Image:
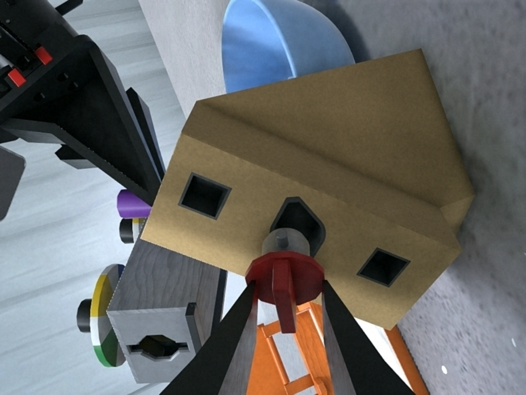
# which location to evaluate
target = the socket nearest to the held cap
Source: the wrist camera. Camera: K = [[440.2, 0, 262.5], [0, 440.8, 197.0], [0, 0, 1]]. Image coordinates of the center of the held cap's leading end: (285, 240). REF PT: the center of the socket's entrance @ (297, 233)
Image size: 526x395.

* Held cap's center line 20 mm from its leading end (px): (285, 285)
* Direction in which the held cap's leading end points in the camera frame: [0.05, -0.66, 0.75]
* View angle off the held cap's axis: 47 deg
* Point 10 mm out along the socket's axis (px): (298, 250)
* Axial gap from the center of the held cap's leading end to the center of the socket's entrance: 6.5 mm
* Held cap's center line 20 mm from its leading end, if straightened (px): (286, 278)
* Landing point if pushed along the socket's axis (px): (285, 230)
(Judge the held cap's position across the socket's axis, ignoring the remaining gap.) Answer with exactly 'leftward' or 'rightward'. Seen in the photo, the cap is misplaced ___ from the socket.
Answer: leftward
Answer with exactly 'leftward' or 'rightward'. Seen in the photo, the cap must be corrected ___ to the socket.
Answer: rightward
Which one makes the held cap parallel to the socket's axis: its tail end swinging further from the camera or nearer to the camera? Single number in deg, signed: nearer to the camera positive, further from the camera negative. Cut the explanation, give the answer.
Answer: +10
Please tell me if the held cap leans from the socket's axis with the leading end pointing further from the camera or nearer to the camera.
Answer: Nearer
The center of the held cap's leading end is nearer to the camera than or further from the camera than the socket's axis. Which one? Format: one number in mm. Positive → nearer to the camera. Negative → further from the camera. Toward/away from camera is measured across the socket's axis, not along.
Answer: +1.8
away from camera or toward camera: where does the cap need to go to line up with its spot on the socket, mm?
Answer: away from camera, 1.8 mm
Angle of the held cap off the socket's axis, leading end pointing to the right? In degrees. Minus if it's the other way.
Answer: +1
